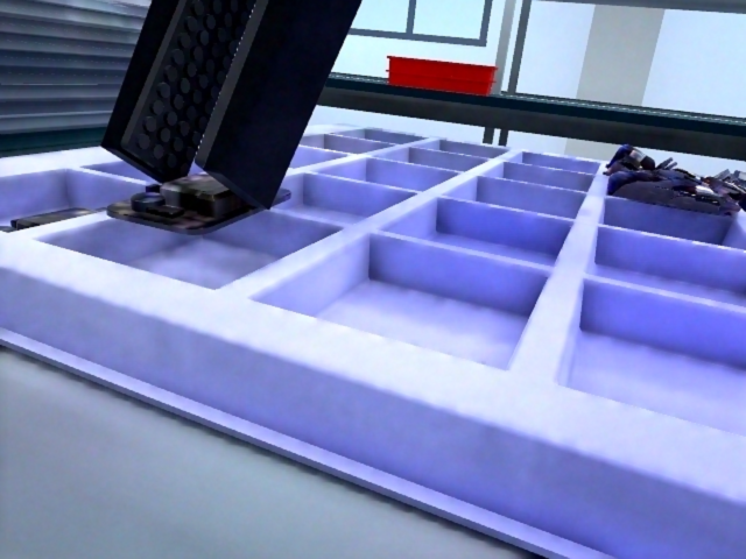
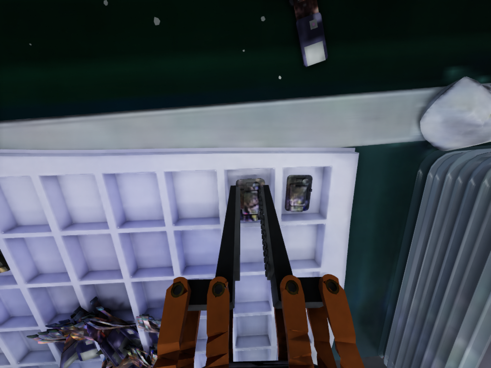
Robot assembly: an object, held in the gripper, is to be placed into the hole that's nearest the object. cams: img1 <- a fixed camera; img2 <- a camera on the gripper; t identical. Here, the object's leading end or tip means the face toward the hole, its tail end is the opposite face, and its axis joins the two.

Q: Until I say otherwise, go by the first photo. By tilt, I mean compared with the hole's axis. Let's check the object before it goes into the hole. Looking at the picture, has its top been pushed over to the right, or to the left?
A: Left
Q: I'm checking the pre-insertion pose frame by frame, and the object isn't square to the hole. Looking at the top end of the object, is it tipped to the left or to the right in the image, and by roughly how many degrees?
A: To the left, about 2°
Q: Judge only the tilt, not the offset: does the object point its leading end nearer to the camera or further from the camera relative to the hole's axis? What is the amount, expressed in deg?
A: further, 2°
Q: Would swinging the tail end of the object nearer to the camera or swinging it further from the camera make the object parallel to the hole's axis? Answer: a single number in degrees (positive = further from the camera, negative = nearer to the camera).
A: 2
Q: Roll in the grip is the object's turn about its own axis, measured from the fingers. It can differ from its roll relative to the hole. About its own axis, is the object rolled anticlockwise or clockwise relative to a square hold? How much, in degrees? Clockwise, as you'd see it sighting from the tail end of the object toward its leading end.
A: anticlockwise, 2°
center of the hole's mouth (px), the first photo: [206, 232]
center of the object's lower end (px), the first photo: [206, 204]
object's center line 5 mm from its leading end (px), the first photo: [206, 183]
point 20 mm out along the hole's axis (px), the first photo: [206, 147]
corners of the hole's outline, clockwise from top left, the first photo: [30, 238], [201, 196], [345, 227], [214, 288]
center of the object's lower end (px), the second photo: [250, 199]
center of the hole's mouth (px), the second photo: [250, 197]
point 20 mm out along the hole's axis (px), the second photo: [252, 205]
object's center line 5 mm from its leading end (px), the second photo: [251, 201]
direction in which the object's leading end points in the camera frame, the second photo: [-0.04, -0.20, 0.98]
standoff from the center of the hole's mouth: 6.8 mm
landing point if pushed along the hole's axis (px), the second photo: [250, 197]
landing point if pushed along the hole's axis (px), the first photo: [206, 232]
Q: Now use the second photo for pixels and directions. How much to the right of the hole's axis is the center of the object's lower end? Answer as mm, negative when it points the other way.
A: 0.0
